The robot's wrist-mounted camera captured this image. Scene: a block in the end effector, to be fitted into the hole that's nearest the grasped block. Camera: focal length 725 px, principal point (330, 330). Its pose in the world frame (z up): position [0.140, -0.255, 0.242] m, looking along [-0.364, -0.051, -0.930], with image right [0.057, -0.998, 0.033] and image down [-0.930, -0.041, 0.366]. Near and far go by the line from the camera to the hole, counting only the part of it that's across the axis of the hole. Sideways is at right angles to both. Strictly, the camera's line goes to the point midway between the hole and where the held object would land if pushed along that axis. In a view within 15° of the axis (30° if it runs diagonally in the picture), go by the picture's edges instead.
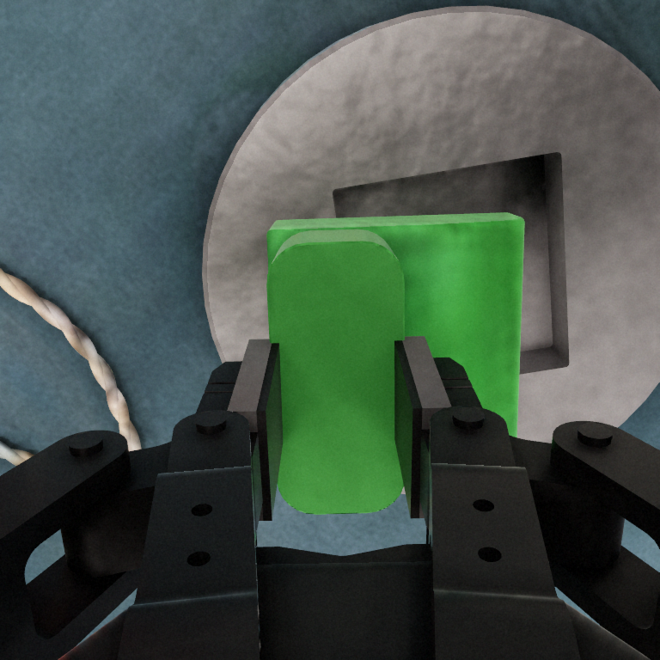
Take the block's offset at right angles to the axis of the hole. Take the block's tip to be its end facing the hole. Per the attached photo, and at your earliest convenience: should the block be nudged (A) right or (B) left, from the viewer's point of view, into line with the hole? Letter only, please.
A
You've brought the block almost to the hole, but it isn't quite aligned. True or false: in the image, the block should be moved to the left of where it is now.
False
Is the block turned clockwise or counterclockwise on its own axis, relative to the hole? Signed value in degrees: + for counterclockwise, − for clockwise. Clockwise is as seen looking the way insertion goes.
-7
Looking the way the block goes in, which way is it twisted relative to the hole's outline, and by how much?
Clockwise, 7°
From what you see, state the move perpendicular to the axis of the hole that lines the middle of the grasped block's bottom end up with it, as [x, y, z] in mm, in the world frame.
[8.2, -21.7, 0.0]
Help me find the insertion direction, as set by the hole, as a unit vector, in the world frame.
[0.00, 0.00, -1.00]
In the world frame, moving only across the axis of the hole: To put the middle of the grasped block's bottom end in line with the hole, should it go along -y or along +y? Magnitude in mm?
-y, 21.7 mm
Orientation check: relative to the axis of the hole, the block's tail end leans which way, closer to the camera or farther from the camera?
Closer
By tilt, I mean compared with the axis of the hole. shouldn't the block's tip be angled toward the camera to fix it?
yes
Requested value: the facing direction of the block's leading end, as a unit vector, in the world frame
[-0.13, -0.04, -0.99]
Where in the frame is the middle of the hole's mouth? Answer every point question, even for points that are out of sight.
(456, 282)
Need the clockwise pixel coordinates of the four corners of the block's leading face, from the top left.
(273, 219), (510, 212), (503, 440), (284, 446)
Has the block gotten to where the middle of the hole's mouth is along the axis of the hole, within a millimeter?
No
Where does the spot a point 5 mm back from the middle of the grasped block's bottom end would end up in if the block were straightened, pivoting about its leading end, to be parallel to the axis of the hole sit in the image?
(395, 340)
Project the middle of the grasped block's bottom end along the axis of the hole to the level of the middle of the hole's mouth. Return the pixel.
(384, 304)
